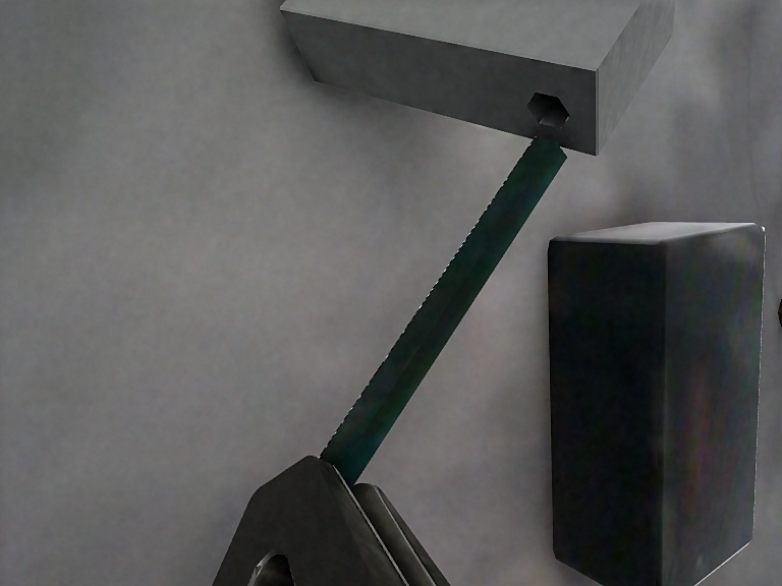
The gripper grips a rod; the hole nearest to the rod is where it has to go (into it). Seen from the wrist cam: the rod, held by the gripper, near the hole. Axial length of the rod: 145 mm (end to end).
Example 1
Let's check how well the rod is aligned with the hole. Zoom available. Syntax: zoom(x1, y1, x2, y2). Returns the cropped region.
zoom(450, 40, 690, 280)
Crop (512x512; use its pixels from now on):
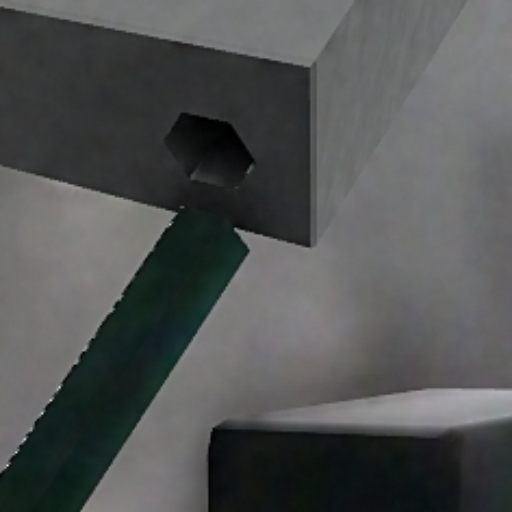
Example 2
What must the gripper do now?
Tilt the rod's back end 3° toward the viewer, pivoting on its leading end. Shift the rod 4.0 mm to the left and 5.9 mm toward the viewer. Then guide it straight in.
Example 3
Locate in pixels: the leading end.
[208, 237]
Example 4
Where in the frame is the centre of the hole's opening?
[208, 151]
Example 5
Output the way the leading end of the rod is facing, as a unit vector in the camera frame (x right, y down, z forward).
[0.55, -0.80, 0.23]
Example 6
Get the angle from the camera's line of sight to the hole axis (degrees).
52
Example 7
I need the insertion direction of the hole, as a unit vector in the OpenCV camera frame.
[0.54, -0.79, 0.29]
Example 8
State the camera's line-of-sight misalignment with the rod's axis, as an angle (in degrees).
58
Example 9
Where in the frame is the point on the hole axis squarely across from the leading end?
[192, 176]
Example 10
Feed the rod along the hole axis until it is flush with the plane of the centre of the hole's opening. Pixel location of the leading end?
[224, 213]
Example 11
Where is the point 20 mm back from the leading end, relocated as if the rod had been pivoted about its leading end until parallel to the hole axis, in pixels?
[95, 410]
